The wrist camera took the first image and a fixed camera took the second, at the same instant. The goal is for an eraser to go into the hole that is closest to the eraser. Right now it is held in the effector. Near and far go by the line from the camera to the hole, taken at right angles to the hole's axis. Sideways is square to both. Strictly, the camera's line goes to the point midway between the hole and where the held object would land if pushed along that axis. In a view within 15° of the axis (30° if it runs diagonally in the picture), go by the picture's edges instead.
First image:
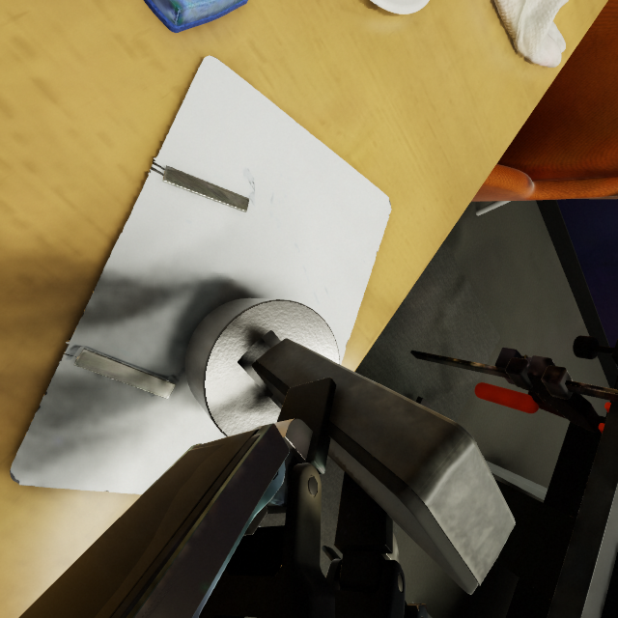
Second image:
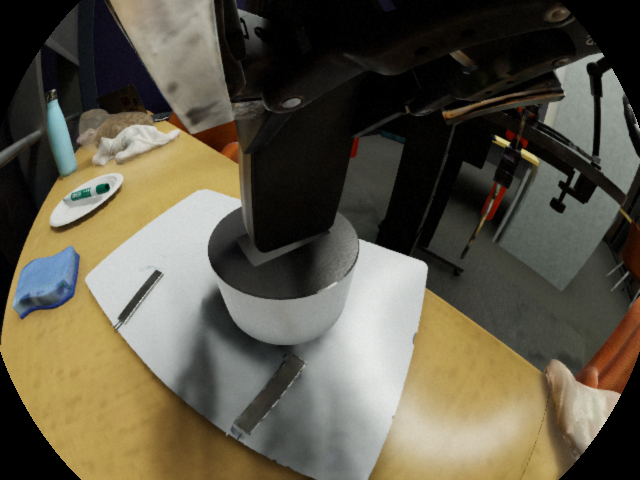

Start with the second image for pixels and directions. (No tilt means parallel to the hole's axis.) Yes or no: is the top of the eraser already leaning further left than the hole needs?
no
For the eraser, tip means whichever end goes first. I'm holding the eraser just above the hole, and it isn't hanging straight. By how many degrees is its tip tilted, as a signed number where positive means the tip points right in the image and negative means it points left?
-3°
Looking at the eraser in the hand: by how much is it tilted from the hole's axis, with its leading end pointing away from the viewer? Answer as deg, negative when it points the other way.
4
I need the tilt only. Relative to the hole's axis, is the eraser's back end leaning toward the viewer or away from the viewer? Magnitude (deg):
Toward, 4°
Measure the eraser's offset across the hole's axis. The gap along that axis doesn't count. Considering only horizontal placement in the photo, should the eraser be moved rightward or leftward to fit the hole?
It should be moved leftward.
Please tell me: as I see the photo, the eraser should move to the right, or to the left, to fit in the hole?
To the left
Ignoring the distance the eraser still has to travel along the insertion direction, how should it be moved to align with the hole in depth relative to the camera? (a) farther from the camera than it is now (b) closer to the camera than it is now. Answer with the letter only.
b
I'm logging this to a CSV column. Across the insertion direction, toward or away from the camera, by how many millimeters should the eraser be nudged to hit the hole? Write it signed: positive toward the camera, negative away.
3.6
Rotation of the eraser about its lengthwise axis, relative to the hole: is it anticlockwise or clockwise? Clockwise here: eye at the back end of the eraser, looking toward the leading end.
Clockwise
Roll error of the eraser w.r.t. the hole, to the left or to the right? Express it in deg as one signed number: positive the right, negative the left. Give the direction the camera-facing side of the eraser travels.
-4
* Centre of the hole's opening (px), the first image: (280, 374)
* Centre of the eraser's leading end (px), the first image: (287, 378)
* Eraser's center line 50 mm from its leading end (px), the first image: (327, 409)
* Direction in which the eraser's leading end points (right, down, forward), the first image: [-0.46, -0.12, 0.88]
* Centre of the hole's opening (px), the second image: (283, 235)
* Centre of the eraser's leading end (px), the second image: (288, 228)
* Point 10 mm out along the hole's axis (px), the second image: (282, 222)
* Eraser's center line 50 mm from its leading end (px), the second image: (294, 154)
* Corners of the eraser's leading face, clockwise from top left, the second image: (245, 226), (308, 208), (329, 231), (262, 255)
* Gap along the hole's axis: 2.0 mm
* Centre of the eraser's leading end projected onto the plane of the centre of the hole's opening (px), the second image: (288, 231)
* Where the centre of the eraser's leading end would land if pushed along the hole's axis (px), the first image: (286, 377)
